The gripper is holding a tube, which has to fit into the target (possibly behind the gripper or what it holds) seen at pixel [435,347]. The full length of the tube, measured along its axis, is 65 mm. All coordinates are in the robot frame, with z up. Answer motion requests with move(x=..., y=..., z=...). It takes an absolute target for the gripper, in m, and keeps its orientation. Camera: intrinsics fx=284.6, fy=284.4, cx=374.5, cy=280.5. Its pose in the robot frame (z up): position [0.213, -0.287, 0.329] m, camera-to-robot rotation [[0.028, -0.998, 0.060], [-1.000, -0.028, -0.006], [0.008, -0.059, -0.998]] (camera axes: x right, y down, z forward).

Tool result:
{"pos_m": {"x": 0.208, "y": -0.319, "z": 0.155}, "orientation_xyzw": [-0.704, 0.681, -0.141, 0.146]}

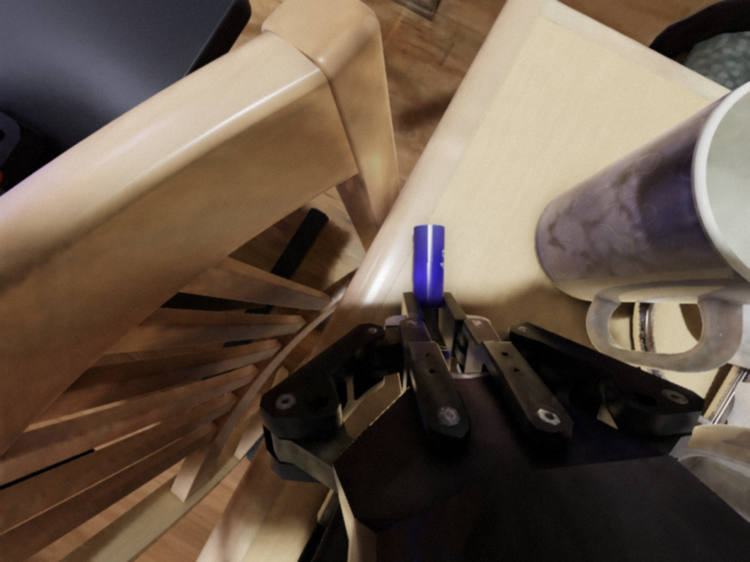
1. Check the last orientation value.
[-0.704, 0.681, -0.141, 0.146]

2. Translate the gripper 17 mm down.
move(x=0.208, y=-0.319, z=0.138)
